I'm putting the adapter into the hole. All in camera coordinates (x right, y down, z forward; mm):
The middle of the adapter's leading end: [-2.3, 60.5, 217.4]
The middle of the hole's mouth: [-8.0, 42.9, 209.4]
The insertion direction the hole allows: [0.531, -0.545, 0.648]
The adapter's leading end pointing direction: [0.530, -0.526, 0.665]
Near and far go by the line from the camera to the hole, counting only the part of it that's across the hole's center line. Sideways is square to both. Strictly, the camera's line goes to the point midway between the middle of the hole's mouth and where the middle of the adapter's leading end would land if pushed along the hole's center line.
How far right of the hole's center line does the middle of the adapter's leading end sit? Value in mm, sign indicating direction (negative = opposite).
14
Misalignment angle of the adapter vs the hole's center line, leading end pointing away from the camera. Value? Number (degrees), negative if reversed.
1.4
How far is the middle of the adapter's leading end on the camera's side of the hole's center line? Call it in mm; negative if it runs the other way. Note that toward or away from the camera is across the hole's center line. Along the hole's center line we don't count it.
-14
